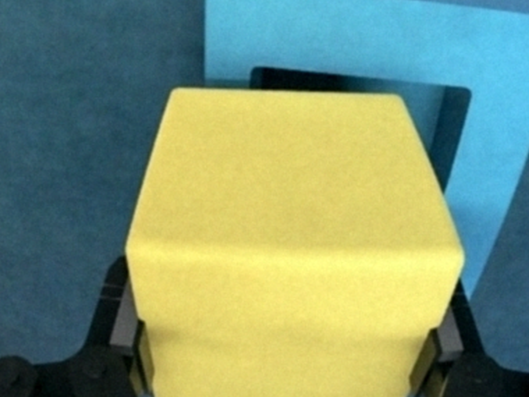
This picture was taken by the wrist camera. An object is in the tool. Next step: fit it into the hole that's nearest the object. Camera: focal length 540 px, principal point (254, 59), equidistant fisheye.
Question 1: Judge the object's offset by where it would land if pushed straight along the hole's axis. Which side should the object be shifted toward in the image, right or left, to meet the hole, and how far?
Right, 22.1 mm

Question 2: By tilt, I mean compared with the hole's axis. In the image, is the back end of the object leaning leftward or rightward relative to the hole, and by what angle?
Rightward, 7°

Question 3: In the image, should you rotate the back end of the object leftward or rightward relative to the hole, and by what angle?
Leftward, 7°

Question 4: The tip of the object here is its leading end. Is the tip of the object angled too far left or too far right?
Too far left

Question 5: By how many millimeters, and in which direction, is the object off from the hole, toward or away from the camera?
1.1 mm away from the camera

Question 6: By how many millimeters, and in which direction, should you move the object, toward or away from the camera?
1.1 mm toward the camera
